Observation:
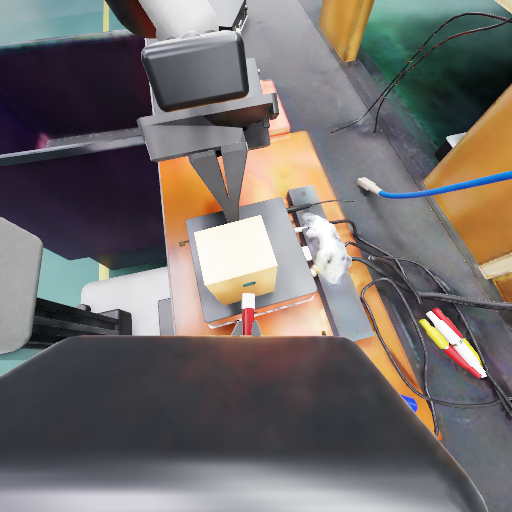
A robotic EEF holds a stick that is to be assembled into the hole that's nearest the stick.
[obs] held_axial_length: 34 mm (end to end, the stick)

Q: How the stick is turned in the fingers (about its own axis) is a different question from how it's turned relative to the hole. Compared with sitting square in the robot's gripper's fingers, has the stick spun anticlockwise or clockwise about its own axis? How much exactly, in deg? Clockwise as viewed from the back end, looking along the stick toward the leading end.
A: Can't tell exactly from this view: somewhere between 25 degrees clockwise and 14 degrees anticlockwise. I'd look again from closer, or from another side.
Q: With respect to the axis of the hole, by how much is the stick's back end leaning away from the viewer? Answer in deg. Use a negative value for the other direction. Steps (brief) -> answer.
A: If it were straight, the stick would be seen about 76° from end-on
It's seen about 76° from end-on
Its back end leans 76 - 76 = 0°
Final answer: 0
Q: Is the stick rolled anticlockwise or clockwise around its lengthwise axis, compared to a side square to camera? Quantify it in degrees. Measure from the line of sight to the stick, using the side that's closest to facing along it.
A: Hard to tell from this view: somewhere between 42 degrees clockwise and 2 degrees clockwise. I'd look again from closer, or from another side.
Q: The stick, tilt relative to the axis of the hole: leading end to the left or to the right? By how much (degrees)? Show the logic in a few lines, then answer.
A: Leading end at (248,293)
20 mm back along its center line: (247,324)
If it were straight, that would be at (256,323)
The difference has a component of 8.4 px to the left
At about 1.56 px/mm, that's 8.4 / 1.56 = 5.4 mm
Its back end leans asin(5.4 / 20) = 16° that way, so its leading end points to the right
Final answer: 16 degrees right
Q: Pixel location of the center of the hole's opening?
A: (249,284)
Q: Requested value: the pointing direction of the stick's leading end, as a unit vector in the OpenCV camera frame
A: [0.00, -0.92, 0.39]
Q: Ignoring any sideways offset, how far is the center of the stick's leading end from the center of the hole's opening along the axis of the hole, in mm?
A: 8.0 mm
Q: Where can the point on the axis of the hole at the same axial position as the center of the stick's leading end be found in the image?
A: (252,294)
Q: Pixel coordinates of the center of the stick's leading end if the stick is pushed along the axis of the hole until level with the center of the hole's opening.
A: (245,282)
